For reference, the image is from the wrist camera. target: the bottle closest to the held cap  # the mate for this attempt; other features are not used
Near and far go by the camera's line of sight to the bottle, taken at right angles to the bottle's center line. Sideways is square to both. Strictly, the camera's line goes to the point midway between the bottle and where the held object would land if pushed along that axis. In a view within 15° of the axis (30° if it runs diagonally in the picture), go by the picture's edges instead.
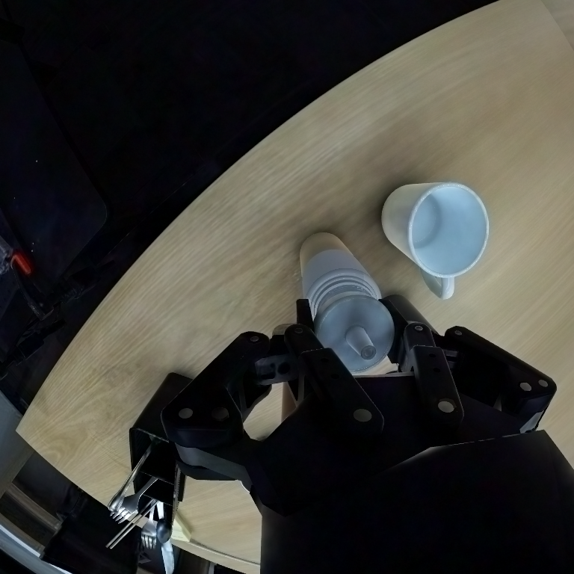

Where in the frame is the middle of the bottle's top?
[347, 316]
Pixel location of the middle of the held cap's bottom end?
[351, 330]
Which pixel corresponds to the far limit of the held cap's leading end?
[364, 363]
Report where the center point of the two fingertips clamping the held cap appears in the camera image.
[342, 312]
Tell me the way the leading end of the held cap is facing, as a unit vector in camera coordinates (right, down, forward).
[0.00, -0.12, 0.99]
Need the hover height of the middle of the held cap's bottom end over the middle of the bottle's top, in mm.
20 mm
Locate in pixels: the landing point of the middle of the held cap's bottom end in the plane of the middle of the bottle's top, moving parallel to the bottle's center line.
[344, 313]
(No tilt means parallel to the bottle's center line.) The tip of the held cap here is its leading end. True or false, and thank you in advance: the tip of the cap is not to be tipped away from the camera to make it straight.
True
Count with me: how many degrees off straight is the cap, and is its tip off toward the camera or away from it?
11 degrees, away from the camera.
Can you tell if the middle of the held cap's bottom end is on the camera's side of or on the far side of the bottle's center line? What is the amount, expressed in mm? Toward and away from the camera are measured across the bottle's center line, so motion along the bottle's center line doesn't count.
camera's side, 2 mm
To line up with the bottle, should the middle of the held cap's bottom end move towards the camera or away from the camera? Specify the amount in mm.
away, 2 mm
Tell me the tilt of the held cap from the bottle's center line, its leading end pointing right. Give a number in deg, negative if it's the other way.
-6
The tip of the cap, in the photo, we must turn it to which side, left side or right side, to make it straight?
right
